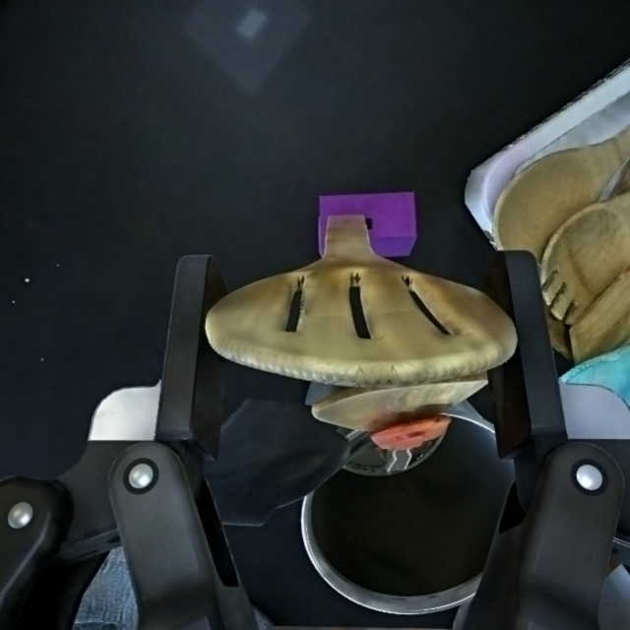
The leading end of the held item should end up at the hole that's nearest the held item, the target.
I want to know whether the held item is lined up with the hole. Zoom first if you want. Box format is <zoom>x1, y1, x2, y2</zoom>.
<zoom>260, 100, 410, 250</zoom>
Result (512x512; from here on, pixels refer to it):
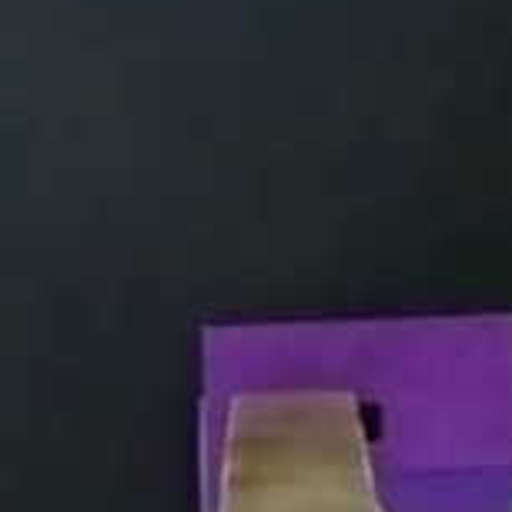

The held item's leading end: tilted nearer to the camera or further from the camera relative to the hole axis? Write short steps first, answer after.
Leading end at (291, 407)
50 mm back along its center line: (297, 427)
If it were straight, that would be at (294, 305)
The difference has a component of 112.7 px nearer to the camera
At about 5.61 px/mm, that's 112.7 / 5.61 = 20.1 mm
Its tail end leans asin(20.1 / 50) = 24° that way, so its leading end points further from the camera
=> Further

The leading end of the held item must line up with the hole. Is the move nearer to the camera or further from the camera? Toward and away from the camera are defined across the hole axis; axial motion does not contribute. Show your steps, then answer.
Leading end at (291, 407), hole at (320, 424)
Gap along the axis ≈ 3.3 mm
Pushed straight in, it lands at (291, 413)
Its miss has a component of 10.2 px further from the camera
Scale that way ≈ 4.86 px/mm
Offset = 10.2 / 4.86 = 2.1 mm
=> Nearer

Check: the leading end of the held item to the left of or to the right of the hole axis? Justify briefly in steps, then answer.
Leading end at (291, 407), hole at (320, 424)
Gap along the axis ≈ 3.3 mm
Pushed straight in, it lands at (291, 413)
Its miss has a component of 29.0 px to the left
Scale that way ≈ 5.06 px/mm
Offset = 29.0 / 5.06 = 5.7 mm
=> Left

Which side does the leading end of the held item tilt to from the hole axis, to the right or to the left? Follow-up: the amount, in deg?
2° left

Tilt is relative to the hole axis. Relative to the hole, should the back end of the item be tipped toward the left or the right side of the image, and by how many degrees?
Toward the left side, 2 degrees

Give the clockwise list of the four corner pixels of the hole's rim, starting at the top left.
(255, 407), (383, 402), (385, 441), (256, 446)

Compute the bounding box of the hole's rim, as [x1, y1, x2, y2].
[255, 402, 385, 446]

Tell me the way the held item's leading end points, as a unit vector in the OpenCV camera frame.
[0.03, -0.23, 0.97]

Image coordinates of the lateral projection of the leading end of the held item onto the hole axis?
(320, 418)

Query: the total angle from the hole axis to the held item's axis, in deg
24
